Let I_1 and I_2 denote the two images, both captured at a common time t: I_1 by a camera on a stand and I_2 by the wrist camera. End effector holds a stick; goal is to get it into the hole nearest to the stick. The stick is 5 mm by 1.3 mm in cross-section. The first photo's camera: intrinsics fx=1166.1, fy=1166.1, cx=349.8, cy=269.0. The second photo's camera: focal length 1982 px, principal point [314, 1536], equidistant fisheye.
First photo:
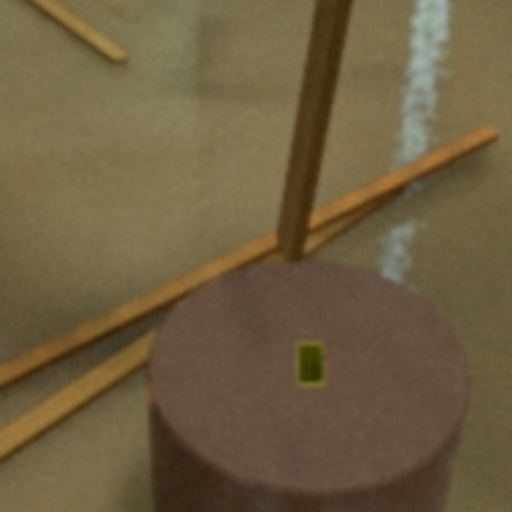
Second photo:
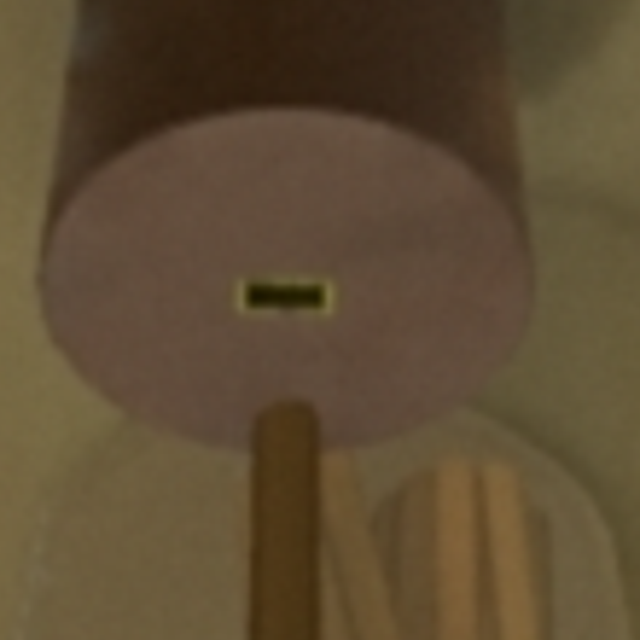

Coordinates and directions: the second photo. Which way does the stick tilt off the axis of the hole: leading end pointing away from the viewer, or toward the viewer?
Toward
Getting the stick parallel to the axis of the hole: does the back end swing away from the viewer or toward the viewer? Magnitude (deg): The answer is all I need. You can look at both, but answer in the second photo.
5 degrees toward
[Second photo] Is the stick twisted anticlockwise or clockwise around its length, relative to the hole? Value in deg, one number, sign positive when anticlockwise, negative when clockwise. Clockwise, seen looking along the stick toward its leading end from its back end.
21
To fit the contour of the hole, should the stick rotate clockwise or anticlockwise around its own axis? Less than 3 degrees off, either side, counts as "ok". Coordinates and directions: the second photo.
Clockwise
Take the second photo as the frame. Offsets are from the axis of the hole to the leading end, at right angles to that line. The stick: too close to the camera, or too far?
Too close
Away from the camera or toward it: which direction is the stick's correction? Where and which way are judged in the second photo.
Away from the camera.
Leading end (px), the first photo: [287, 257]
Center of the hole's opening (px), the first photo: [310, 362]
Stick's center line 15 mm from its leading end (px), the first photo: [306, 151]
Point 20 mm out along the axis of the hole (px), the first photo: [321, 241]
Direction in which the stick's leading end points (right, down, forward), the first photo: [-0.17, 0.75, 0.64]
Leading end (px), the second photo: [287, 404]
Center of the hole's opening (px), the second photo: [285, 295]
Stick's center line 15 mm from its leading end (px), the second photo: [286, 557]
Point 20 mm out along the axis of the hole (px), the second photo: [283, 461]
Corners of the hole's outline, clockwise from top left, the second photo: [244, 281], [328, 283], [326, 310], [243, 308]
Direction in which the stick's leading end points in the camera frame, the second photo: [0.00, -0.99, 0.13]
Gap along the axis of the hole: 17.3 mm
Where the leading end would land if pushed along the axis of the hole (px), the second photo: [289, 263]
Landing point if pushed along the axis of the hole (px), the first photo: [280, 361]
